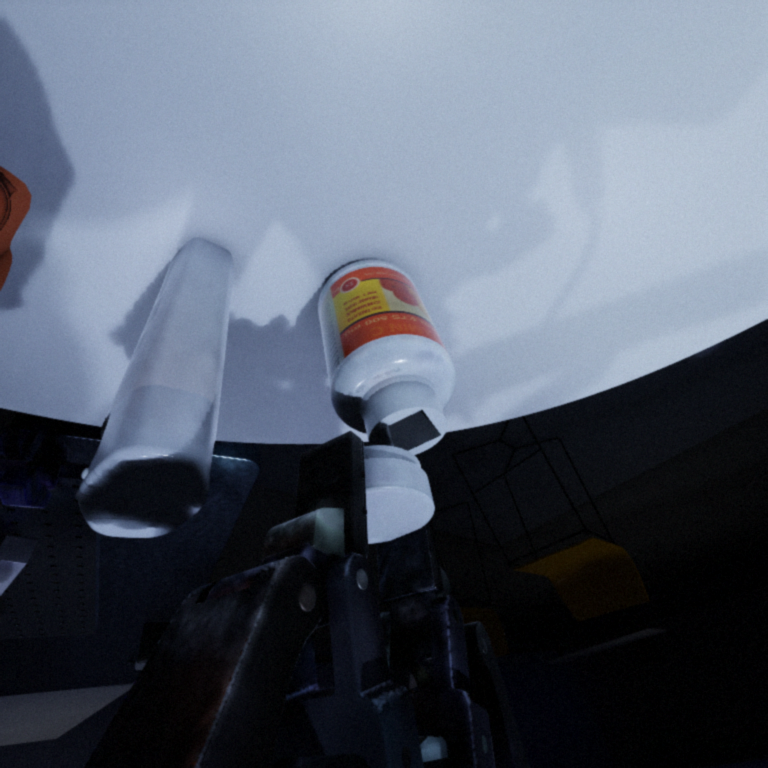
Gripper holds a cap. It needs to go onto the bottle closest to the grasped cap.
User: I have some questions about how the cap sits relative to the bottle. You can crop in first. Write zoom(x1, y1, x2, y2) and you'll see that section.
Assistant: zoom(180, 340, 490, 650)
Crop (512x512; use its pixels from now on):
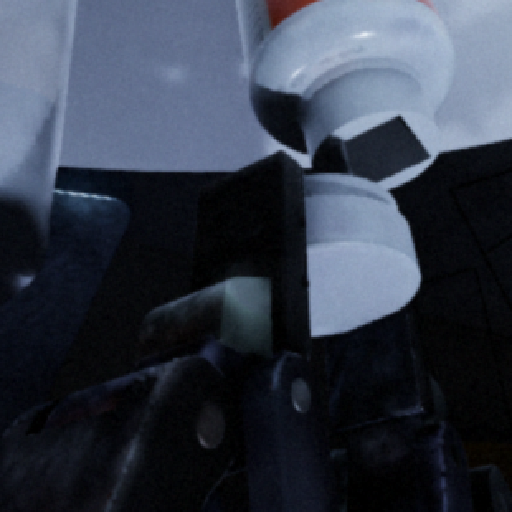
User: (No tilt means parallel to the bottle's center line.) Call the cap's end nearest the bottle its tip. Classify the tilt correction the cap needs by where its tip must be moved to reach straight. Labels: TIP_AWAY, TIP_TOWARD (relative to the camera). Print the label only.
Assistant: TIP_TOWARD
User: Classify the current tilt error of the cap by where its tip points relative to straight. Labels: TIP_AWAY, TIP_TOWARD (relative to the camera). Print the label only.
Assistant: TIP_AWAY
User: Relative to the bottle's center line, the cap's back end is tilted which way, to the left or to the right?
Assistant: left
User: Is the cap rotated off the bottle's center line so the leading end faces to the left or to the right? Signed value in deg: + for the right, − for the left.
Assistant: +4
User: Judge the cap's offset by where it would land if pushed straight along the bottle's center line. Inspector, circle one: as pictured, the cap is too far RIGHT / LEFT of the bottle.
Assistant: Left
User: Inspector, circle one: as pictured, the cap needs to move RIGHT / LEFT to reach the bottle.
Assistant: Right
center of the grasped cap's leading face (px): (316, 224)
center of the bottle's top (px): (377, 155)
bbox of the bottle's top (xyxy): [312, 110, 441, 194]
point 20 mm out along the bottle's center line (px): (400, 228)
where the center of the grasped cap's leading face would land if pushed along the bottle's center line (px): (304, 169)
